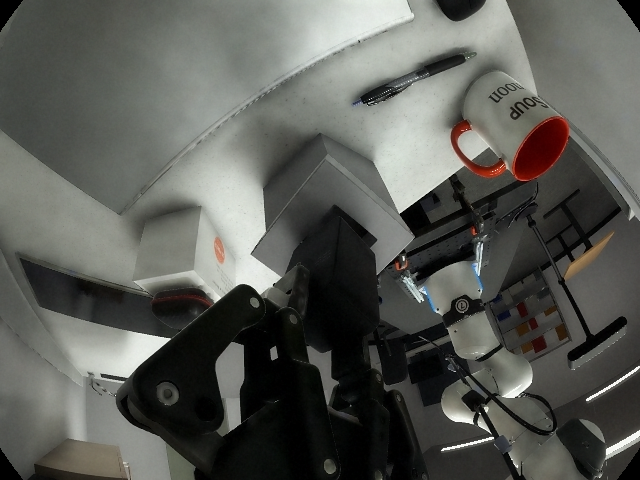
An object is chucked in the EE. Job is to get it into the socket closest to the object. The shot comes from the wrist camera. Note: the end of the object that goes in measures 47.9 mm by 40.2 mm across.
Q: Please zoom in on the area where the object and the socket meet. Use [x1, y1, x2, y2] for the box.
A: [270, 180, 450, 360]
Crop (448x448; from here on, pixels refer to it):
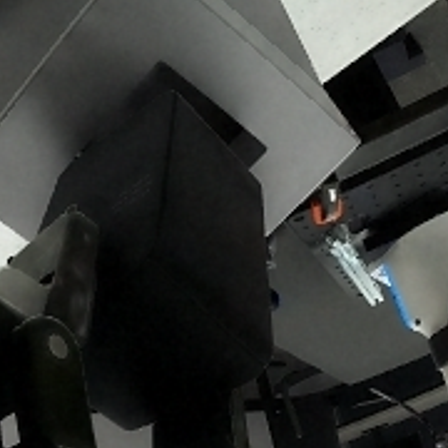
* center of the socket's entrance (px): [161, 164]
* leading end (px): [159, 171]
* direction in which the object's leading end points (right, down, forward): [0.12, -0.52, 0.84]
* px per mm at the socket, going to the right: 3.2
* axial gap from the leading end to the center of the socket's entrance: 4.6 mm
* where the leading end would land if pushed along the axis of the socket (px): [160, 165]
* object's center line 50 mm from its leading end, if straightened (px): [157, 259]
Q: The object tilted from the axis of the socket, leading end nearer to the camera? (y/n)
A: yes
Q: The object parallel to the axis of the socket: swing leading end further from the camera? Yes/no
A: yes
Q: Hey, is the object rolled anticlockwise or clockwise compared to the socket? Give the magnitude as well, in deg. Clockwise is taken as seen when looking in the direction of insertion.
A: clockwise, 9.3 degrees
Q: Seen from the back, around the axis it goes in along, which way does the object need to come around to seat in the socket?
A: Counterclockwise
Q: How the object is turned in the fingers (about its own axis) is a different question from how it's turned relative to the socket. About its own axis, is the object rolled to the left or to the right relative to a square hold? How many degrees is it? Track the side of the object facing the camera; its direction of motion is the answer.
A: right, 0.7 degrees
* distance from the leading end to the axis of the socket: 0.4 mm
